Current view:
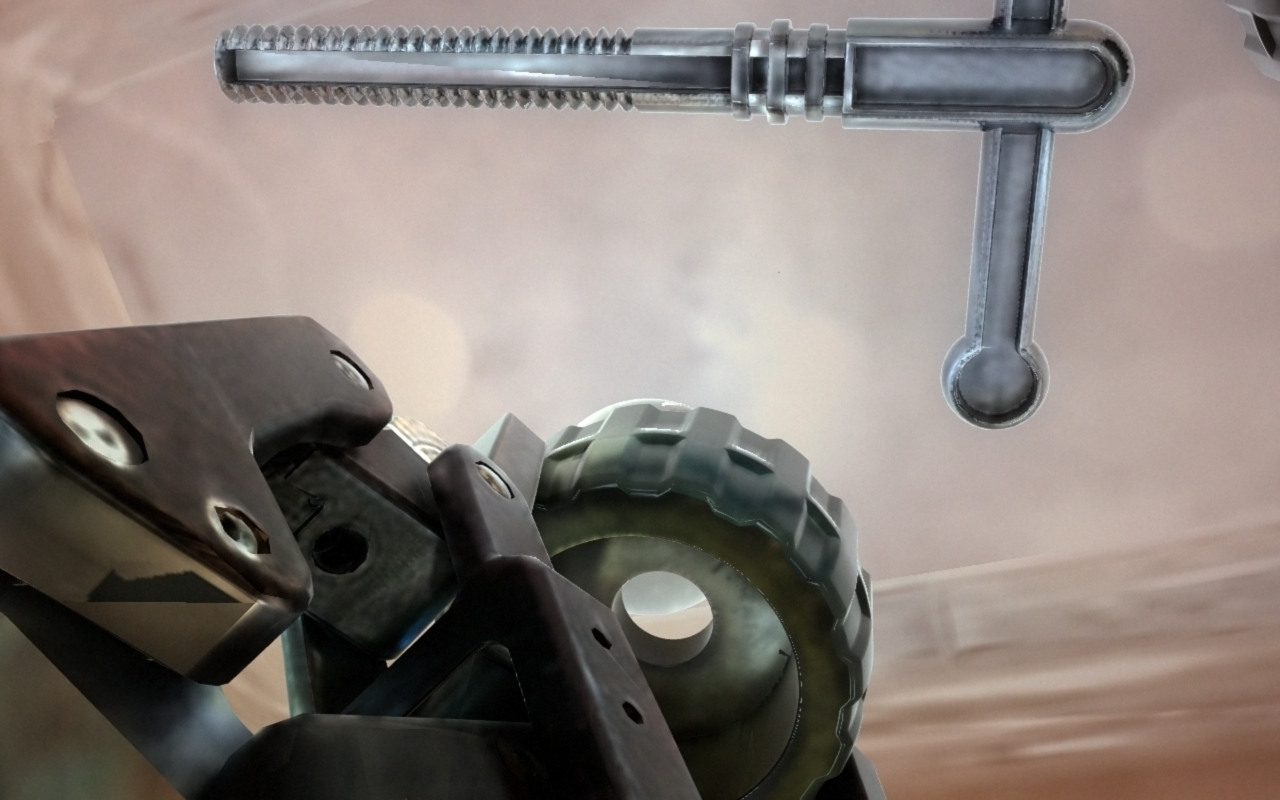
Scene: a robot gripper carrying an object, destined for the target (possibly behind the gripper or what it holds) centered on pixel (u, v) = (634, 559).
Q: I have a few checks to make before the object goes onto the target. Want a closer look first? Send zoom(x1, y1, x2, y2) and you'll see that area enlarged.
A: zoom(410, 120, 1060, 770)
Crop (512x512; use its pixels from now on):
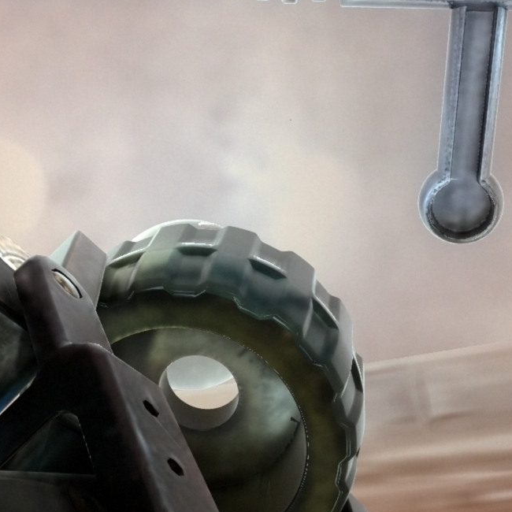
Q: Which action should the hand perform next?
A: Swing the object's rear end 3° to the right and 7° away from the viewer, pivoting on its leading end. Move the object 7 mm to the left. Then slide it straight on.
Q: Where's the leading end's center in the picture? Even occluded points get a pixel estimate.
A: x=205, y=371
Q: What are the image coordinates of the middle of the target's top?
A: x=176, y=346
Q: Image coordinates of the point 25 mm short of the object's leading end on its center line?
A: x=185, y=431
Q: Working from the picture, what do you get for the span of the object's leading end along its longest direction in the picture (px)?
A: 312 px
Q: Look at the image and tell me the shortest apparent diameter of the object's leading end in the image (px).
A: 283 px
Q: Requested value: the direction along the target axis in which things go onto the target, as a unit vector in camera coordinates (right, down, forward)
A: [0.14, -0.39, 0.91]
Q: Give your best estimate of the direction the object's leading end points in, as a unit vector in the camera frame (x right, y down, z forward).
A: [0.16, -0.26, 0.95]
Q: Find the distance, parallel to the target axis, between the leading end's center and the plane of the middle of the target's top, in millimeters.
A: 6 mm
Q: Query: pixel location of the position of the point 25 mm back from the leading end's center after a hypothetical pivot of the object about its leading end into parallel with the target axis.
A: x=188, y=448
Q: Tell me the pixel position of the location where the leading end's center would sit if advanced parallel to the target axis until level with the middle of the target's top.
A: x=208, y=356
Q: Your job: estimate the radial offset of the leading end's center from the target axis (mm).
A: 7 mm
